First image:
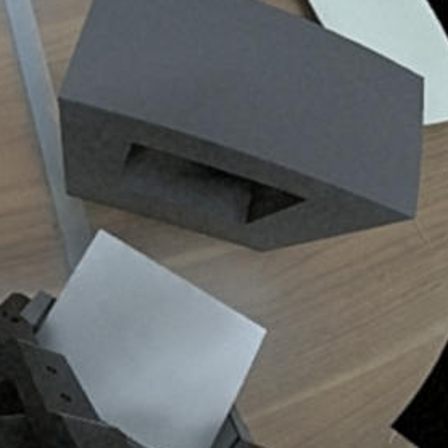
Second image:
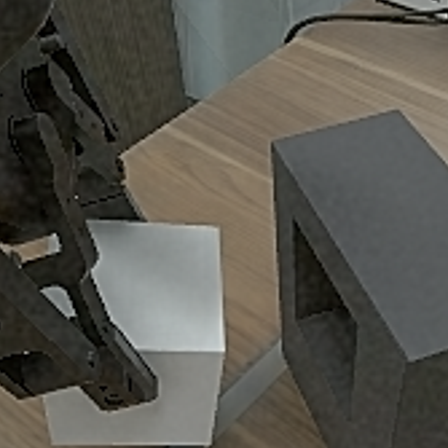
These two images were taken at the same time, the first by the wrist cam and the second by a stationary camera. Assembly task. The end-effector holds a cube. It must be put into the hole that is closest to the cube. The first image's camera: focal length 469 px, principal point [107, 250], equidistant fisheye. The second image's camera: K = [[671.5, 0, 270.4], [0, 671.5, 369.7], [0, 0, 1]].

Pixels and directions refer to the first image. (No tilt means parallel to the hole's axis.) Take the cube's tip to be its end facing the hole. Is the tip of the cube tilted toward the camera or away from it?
away

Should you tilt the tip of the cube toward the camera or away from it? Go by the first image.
toward

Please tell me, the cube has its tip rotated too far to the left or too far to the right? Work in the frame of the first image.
Too far to the right.

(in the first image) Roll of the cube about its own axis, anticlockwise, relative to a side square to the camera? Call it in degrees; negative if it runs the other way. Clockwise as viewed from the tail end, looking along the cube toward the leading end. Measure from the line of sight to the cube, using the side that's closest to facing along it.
-11

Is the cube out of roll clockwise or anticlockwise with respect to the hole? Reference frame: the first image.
Clockwise

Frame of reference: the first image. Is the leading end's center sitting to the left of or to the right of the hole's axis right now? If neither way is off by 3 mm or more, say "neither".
Left

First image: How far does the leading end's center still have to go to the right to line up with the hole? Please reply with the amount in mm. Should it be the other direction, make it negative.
5.5
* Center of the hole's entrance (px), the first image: [200, 190]
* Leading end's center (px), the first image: [158, 296]
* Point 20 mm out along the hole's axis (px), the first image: [188, 237]
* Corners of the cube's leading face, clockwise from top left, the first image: [100, 227], [267, 329], [197, 341], [75, 269]
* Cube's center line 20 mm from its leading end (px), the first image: [134, 341]
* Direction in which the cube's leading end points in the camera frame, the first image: [0.48, -0.82, 0.30]
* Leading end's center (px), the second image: [214, 338]
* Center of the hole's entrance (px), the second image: [321, 322]
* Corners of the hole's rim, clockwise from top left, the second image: [292, 215], [358, 325], [349, 424], [295, 320]
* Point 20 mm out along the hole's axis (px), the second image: [278, 336]
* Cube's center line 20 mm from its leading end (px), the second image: [166, 337]
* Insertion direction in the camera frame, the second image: [0.94, -0.30, 0.17]
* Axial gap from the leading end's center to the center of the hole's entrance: 46.1 mm
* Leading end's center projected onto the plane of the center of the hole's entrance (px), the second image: [316, 308]
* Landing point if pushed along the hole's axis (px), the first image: [187, 184]
